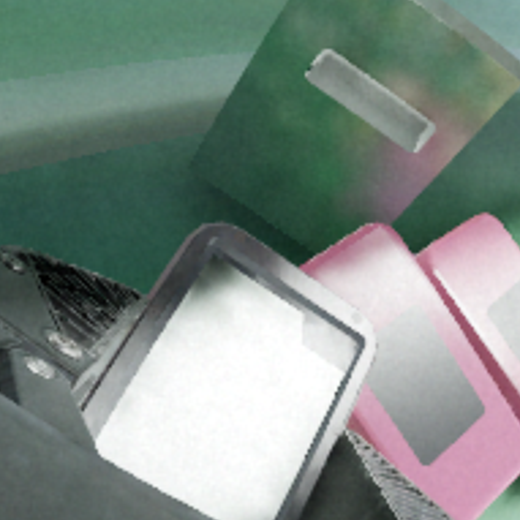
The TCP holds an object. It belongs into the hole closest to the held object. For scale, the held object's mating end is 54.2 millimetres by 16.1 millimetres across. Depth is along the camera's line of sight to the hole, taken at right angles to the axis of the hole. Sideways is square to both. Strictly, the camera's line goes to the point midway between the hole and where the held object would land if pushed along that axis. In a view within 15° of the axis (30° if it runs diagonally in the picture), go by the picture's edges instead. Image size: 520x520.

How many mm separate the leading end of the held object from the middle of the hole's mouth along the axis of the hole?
Hard to tell at this size: probably 98 to 125 mm. A closer look would help.
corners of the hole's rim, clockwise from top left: (324, 45), (438, 127), (413, 155), (302, 77)
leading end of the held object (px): (292, 277)
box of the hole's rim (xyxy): [302, 45, 438, 155]
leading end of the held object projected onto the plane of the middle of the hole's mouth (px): (377, 100)

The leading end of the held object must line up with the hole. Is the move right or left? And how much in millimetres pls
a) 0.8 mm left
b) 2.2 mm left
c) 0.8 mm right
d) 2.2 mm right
b

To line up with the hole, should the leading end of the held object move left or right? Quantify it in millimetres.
left, 2.2 mm
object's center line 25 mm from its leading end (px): (246, 359)

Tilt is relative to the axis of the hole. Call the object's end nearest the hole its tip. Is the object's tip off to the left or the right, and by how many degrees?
The right, 4°

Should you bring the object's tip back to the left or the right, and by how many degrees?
The left, 4°
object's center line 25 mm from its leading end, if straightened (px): (260, 346)
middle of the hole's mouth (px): (370, 101)

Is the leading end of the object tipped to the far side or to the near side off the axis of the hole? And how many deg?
near side, 18°

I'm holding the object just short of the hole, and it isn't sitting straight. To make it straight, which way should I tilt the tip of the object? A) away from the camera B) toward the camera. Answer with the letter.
A

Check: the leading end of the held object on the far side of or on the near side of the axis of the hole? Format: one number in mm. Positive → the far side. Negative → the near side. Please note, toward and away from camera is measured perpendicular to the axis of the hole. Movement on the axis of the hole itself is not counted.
-1.9

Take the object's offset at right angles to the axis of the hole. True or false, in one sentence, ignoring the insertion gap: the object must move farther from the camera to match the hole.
True, it must move farther from the camera.
